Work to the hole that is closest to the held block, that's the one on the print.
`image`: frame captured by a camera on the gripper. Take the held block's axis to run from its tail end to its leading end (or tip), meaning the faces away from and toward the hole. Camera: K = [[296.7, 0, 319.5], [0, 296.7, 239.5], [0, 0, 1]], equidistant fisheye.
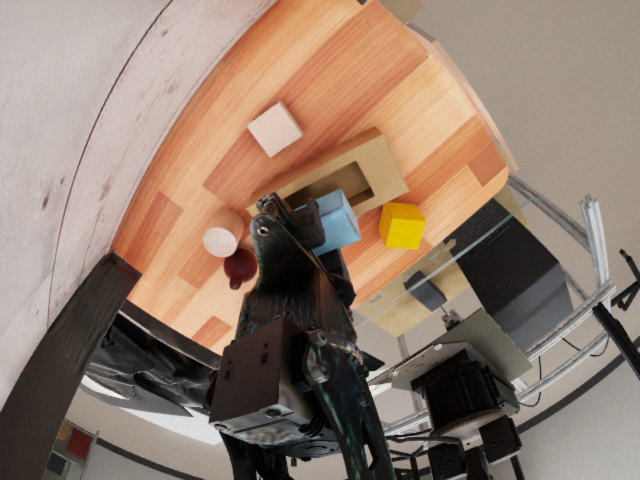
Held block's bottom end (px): [311, 220]
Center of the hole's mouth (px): [326, 198]
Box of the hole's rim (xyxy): [278, 159, 375, 233]
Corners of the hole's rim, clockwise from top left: [278, 201], [356, 159], [375, 196], [300, 233]
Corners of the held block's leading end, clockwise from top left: [267, 221], [341, 187], [357, 219], [286, 249]
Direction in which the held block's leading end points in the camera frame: [0.00, -0.55, 0.84]
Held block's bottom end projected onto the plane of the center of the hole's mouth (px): [311, 217]
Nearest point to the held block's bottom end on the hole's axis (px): [327, 201]
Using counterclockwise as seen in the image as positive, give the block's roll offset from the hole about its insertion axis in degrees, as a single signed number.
-2
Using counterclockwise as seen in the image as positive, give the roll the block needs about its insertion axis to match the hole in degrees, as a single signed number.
2
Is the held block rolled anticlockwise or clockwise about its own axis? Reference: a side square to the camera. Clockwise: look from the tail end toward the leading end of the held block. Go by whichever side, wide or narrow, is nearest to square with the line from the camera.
Anticlockwise
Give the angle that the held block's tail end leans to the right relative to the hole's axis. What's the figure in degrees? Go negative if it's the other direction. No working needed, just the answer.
-2
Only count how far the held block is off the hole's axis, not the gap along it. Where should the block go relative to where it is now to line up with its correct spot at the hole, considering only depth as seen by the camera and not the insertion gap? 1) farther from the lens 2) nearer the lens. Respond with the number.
2
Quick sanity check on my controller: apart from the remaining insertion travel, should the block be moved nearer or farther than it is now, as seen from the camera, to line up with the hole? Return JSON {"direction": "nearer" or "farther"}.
{"direction": "nearer"}
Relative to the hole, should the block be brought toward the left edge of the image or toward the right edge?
It should be brought toward the right edge.
